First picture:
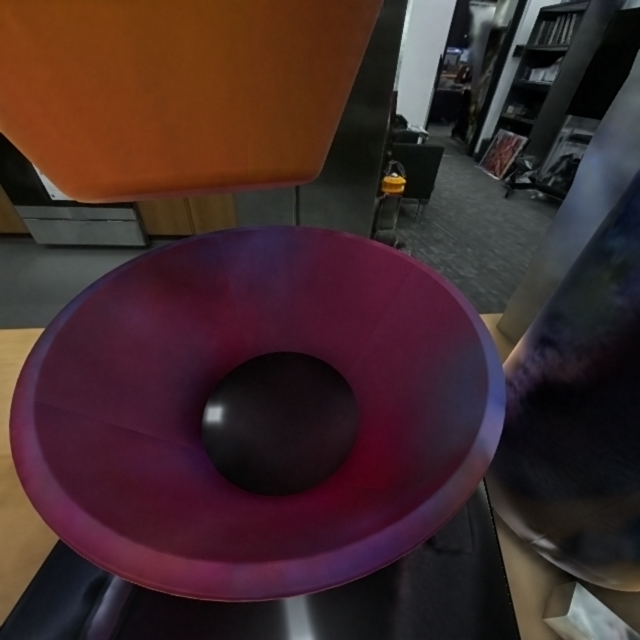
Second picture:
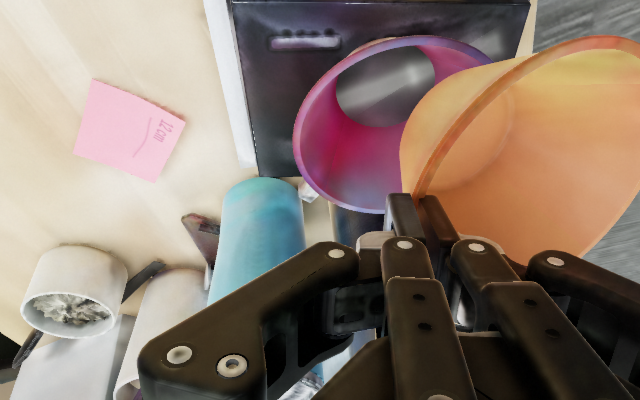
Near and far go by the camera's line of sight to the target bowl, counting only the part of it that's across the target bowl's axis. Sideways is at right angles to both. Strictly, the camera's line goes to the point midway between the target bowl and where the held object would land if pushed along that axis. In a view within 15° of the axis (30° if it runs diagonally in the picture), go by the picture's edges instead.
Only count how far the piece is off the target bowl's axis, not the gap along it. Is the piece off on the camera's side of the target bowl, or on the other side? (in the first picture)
the other side
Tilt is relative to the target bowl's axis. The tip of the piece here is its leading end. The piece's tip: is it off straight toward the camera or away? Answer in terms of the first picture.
Toward, by 19.7°.
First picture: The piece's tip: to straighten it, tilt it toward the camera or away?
Away, by 19.7°.
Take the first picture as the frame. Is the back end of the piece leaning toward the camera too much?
No
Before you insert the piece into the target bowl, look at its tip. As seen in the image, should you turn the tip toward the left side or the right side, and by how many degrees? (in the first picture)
The left side, 3.0 degrees
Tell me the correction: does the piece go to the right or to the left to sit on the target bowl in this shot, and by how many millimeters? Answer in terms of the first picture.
To the right, 15.2 millimeters
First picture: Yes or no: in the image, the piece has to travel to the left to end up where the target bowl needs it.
No
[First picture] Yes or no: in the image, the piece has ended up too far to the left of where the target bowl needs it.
Yes
